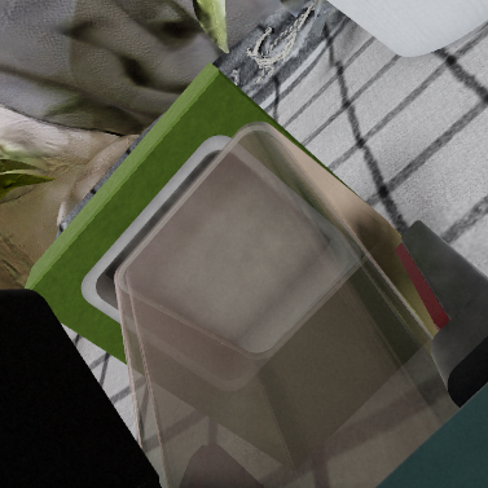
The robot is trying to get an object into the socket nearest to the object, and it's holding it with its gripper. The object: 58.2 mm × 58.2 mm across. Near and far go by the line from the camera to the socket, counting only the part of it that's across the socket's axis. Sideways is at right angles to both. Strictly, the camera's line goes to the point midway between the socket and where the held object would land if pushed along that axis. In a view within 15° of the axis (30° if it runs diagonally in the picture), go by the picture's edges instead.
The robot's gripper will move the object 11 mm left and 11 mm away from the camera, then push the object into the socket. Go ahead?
Not yet. Swing the object's back end 10° towards the camera, pivoting on its leading end. Roll it 2° clockwise, as seen from its back end. Then make that move, and guide it straight in.

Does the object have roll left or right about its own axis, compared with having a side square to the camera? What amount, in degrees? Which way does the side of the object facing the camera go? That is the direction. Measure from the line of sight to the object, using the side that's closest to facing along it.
25° left

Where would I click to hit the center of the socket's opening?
(225, 273)

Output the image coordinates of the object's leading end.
(258, 253)

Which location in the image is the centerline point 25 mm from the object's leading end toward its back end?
(288, 314)

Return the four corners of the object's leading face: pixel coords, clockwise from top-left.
(253, 110), (397, 228), (261, 364), (104, 281)

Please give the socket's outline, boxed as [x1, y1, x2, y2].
[87, 141, 355, 386]

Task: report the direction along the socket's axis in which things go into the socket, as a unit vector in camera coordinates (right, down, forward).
[-0.15, -0.29, 0.94]

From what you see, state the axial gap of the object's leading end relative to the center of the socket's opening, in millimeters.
18

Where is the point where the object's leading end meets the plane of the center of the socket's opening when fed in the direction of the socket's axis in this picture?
(245, 228)

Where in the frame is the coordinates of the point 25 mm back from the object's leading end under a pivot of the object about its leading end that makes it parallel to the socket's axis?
(281, 300)

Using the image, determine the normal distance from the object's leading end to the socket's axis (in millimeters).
16
